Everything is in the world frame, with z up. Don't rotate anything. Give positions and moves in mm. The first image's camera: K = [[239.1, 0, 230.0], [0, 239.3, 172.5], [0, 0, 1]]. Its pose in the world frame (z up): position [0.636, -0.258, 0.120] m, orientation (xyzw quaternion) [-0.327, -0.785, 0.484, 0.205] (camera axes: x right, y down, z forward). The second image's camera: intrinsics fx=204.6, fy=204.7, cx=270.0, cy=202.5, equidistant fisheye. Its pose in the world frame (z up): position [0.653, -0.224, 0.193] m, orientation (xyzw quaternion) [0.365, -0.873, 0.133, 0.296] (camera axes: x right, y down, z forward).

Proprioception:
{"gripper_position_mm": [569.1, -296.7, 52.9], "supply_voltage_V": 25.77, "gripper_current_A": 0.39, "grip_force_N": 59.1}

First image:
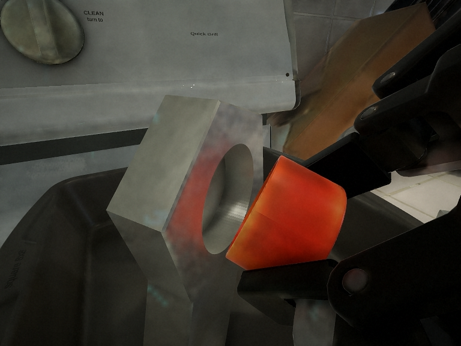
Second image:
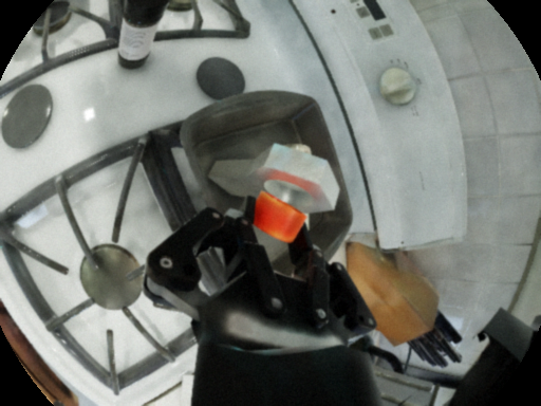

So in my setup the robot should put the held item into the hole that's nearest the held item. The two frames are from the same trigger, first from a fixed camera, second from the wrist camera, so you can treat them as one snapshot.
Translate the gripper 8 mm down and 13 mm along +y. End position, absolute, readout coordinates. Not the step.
[569.1, -283.7, 44.9]
